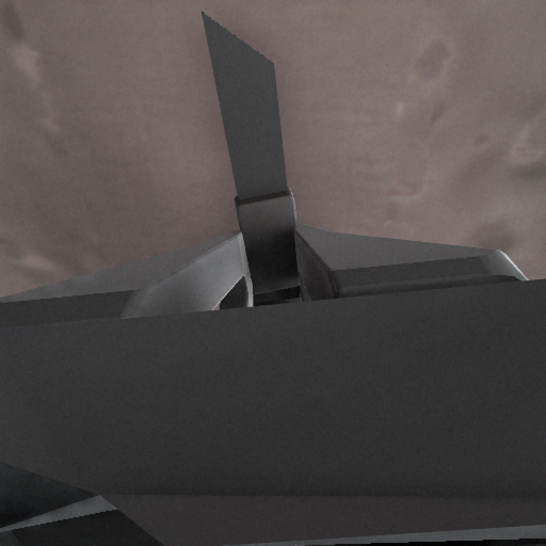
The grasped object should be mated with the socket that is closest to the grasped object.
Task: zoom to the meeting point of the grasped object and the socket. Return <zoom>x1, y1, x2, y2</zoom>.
<zoom>160, 80, 410, 330</zoom>
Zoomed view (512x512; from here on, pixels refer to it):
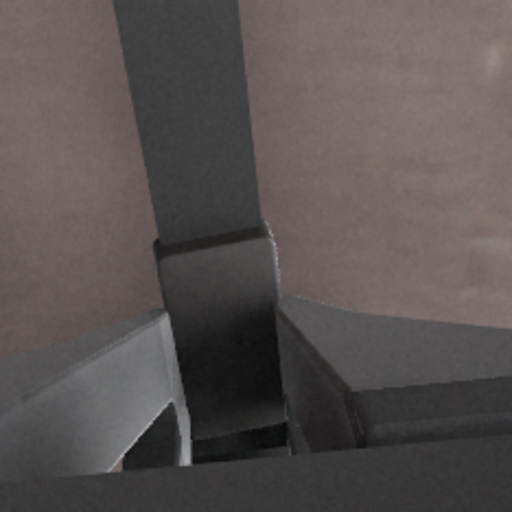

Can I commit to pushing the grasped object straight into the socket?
Not yet. Roll the grasped object 6.6 deg clockwise, as seen from its back end. Then push it straight in.

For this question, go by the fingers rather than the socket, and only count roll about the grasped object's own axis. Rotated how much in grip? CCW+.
+8.8°

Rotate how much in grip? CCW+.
-8.8°

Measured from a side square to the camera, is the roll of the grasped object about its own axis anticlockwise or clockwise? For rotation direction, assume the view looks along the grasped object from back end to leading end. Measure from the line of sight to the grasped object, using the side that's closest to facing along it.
anticlockwise
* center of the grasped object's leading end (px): (239, 421)
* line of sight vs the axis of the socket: 46.9 deg
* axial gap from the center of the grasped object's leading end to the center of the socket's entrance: 0.13 cm
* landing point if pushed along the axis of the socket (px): (240, 427)
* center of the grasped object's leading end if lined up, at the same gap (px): (240, 418)
